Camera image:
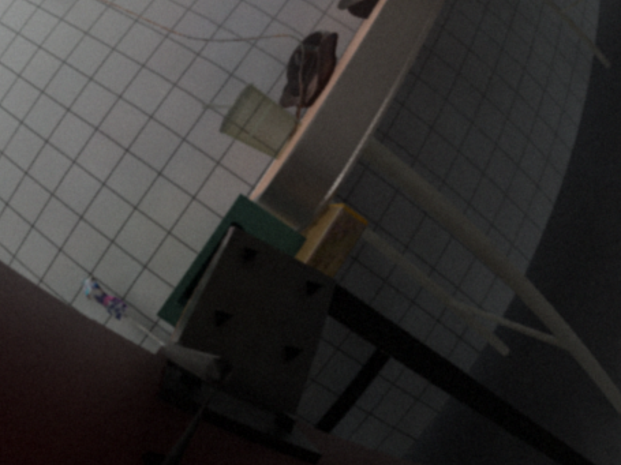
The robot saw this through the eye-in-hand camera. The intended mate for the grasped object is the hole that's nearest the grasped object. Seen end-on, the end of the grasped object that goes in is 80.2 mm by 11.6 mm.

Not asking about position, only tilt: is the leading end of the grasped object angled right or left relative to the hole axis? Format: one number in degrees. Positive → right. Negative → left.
4
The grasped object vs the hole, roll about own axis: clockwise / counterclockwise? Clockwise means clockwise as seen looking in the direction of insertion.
Counterclockwise
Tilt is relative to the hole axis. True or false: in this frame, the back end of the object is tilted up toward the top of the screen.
False
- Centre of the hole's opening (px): (211, 266)
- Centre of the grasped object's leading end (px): (213, 272)
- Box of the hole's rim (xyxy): [176, 220, 246, 310]
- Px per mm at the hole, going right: 1.2
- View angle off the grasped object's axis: 20 deg
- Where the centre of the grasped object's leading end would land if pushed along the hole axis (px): (214, 267)
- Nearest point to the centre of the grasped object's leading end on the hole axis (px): (209, 271)
